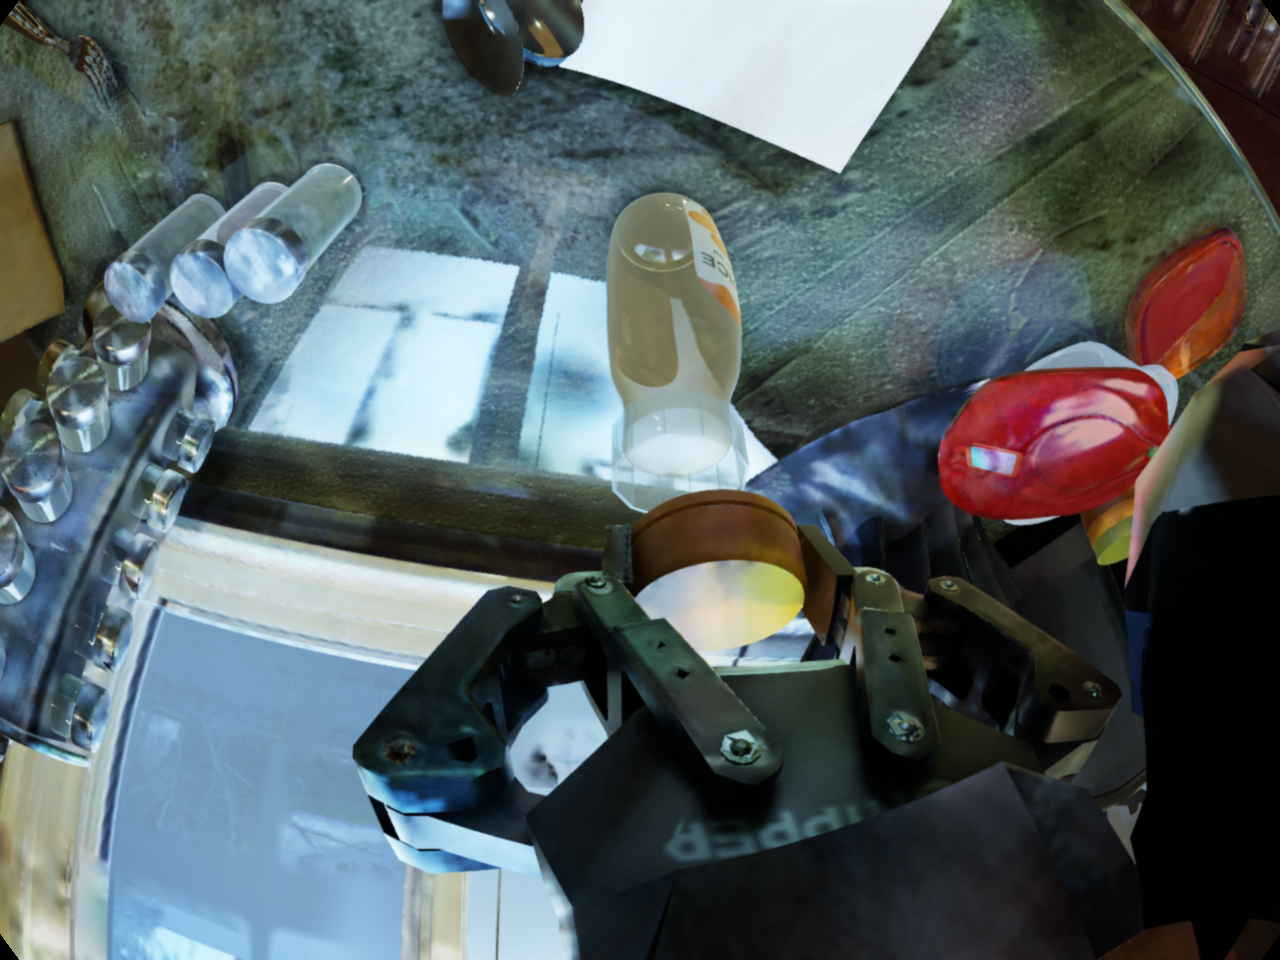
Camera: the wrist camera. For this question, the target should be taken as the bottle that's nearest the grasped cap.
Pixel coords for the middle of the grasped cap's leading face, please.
(711, 547)
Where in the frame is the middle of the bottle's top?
(680, 479)
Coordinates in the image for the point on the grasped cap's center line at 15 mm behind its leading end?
(716, 586)
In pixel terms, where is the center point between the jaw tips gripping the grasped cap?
(709, 548)
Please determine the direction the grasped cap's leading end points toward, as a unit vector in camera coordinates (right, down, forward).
[-0.01, -0.69, 0.72]
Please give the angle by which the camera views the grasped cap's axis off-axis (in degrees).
51
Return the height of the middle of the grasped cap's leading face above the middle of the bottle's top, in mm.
28
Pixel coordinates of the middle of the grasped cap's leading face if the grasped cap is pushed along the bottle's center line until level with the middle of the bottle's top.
(704, 476)
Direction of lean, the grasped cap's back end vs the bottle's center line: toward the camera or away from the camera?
toward
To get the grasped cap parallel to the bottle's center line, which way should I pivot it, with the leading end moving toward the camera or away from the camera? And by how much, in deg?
9 degrees toward
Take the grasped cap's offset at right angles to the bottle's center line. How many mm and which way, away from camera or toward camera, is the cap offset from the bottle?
1 mm toward the camera.
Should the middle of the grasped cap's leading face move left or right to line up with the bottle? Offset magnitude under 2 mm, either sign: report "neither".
left
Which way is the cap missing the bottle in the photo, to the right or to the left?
It's missing it to the right.
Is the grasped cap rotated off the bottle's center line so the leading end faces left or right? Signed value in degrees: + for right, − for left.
-1
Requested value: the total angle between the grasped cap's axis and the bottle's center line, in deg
9
